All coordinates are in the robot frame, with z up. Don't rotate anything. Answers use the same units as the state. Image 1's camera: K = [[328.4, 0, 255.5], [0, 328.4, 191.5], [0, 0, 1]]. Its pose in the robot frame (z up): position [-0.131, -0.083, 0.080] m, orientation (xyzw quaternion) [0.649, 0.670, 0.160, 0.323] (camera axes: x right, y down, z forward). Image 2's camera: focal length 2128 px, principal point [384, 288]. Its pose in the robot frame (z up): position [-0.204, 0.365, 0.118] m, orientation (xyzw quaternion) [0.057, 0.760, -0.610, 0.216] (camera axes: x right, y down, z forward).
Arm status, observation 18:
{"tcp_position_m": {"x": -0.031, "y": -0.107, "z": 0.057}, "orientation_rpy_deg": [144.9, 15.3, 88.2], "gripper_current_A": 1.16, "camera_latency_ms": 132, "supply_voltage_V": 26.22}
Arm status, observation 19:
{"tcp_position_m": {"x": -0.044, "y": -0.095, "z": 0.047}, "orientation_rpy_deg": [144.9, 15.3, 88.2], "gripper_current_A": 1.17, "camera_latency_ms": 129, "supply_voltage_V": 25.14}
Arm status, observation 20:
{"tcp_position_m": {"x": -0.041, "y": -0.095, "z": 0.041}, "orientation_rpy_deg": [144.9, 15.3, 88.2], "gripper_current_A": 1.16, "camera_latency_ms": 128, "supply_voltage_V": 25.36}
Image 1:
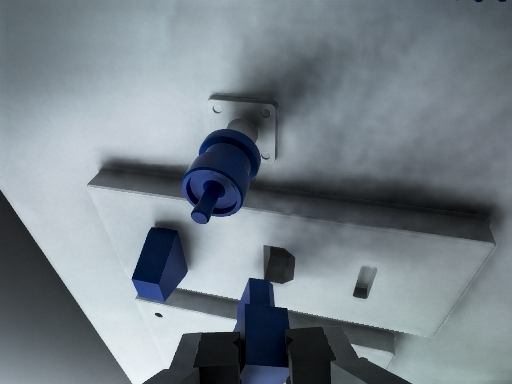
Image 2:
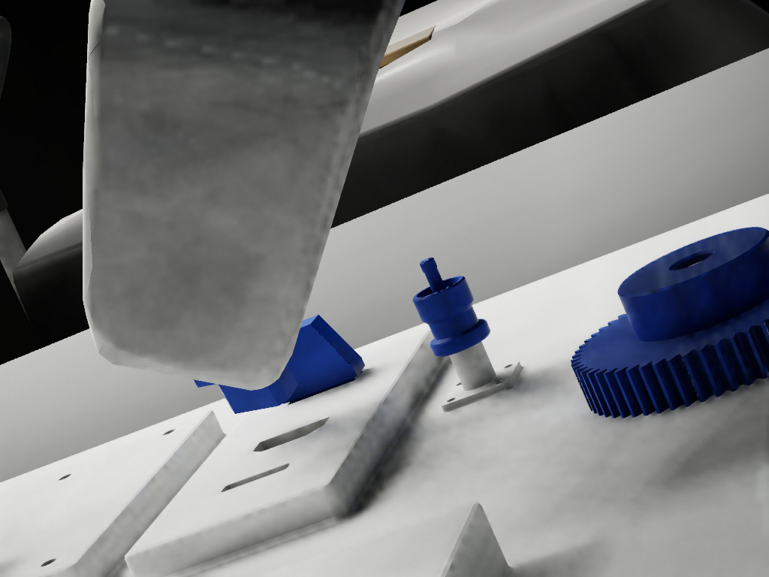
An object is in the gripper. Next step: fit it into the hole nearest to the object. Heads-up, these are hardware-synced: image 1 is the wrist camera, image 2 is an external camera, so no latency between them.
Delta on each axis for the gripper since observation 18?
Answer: {"x": -0.010, "y": 0.012, "z": -0.016}
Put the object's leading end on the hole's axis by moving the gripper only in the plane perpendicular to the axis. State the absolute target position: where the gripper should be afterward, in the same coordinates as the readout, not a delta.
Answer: {"x": -0.045, "y": -0.089, "z": 0.041}
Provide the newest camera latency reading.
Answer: 128 ms
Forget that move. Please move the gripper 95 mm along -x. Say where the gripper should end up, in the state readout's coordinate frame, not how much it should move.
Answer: {"x": -0.136, "y": -0.095, "z": 0.041}
